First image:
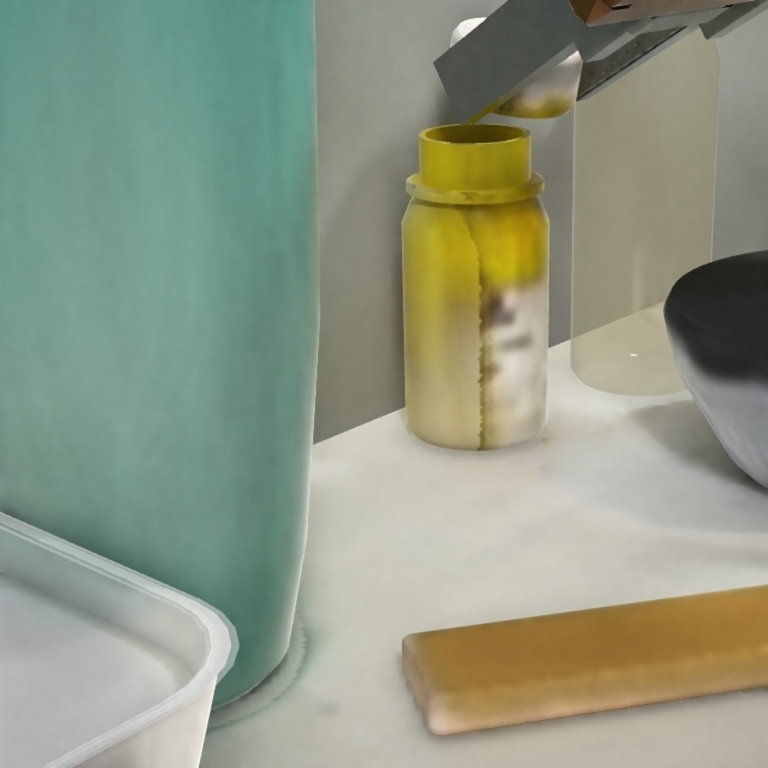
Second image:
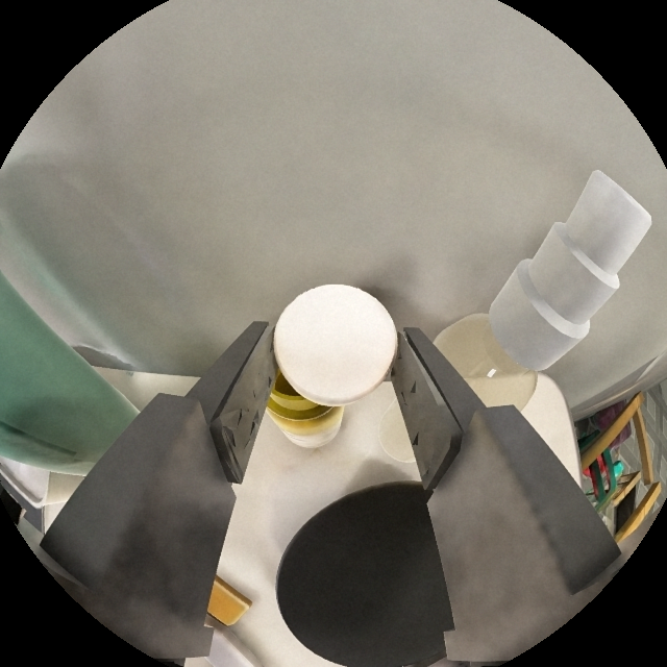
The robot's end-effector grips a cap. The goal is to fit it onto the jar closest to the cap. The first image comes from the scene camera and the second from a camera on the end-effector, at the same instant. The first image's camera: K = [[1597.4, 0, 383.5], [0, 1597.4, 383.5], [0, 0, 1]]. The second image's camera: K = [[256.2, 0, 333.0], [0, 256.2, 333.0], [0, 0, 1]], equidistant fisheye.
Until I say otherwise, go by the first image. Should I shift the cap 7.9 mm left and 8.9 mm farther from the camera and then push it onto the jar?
Not yet. That move goes the wrong way. Swing the cap's top 10.6° left and 9.1° farther from the camera, pivoting on its lower end. Move the cap 7.9 mm left and 8.9 mm closer to the camera. Then guide it straight on.

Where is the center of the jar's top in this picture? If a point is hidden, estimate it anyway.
x=474, y=133

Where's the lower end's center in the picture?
x=508, y=95

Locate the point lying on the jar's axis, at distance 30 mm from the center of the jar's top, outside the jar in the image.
x=473, y=1

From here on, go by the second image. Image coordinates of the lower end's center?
x=334, y=352

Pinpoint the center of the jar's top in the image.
x=297, y=361

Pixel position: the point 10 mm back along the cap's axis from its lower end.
x=335, y=342

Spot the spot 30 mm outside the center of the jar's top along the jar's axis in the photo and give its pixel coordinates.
x=283, y=299

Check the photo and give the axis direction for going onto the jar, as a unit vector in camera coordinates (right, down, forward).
[-0.02, 0.55, 0.84]

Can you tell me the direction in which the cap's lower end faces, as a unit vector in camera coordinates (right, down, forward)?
[-0.02, 0.33, 0.94]

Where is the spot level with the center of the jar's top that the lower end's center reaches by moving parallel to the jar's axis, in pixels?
x=334, y=363

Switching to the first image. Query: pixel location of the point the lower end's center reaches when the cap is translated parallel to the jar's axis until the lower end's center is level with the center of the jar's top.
x=508, y=126

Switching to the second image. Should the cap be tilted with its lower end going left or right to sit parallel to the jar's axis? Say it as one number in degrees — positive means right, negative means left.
-1.8

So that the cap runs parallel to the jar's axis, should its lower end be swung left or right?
Left

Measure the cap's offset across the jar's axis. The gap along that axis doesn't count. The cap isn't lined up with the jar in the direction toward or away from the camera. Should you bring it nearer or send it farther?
Farther

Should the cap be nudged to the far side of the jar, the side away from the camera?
Yes
